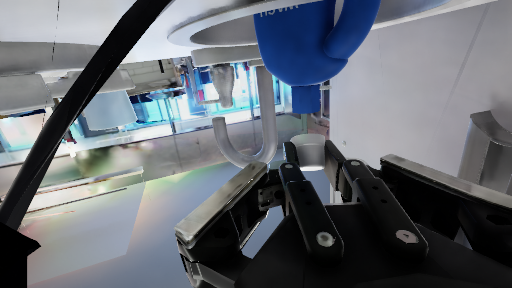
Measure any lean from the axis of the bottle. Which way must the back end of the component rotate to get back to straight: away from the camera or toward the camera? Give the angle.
Away from the camera, 36°
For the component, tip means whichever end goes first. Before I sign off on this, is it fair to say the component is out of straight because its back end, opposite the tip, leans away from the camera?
No
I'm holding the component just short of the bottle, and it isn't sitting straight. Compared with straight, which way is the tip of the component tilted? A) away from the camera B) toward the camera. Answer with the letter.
A
